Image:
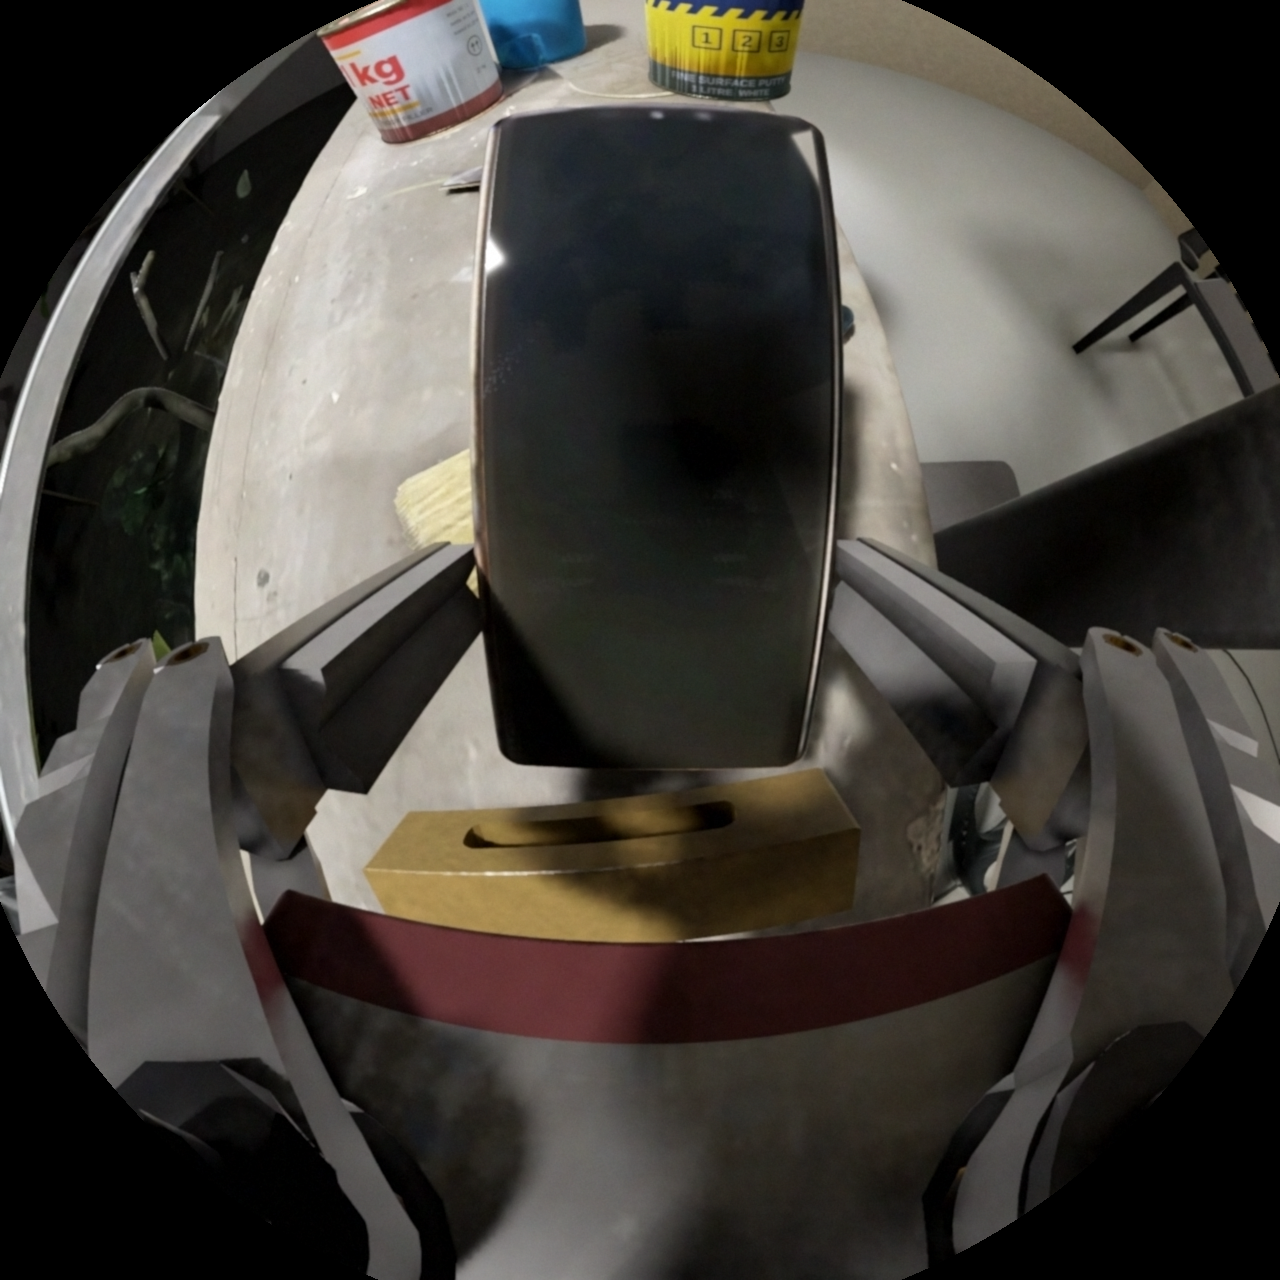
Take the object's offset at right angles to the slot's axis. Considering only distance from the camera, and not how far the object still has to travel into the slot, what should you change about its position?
Move it farther from the camera

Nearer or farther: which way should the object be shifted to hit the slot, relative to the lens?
Farther

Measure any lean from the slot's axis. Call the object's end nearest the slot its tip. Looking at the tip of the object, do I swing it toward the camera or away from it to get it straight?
Toward

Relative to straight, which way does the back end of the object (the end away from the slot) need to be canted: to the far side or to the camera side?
Far side

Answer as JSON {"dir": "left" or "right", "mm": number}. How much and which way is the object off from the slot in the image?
{"dir": "right", "mm": 19}

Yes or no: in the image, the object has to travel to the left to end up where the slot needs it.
Yes

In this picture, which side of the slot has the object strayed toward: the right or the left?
It has strayed toward the right.

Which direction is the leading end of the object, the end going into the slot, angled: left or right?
left
